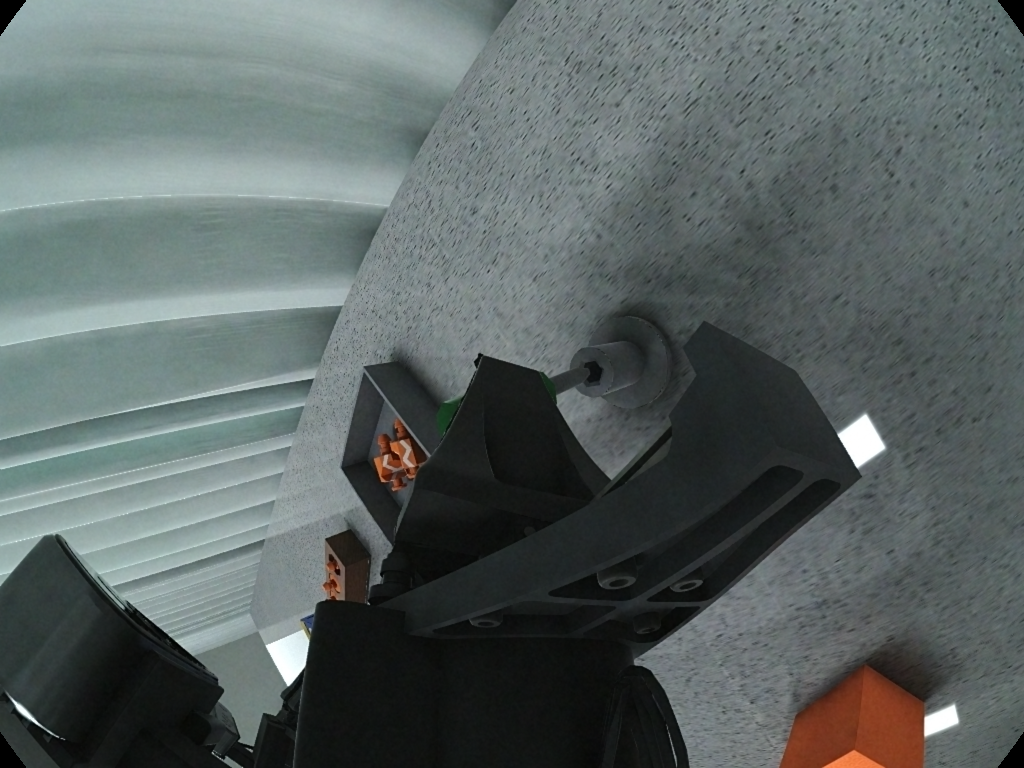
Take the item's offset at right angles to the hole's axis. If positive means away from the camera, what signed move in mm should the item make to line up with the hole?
+2 mm

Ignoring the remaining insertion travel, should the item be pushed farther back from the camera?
Yes.

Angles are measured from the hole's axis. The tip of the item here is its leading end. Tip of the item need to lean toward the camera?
No

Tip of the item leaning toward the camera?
Yes

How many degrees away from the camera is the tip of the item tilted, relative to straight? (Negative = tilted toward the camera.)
-4°

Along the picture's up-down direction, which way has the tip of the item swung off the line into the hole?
Upward

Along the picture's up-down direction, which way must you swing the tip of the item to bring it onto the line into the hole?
Downward
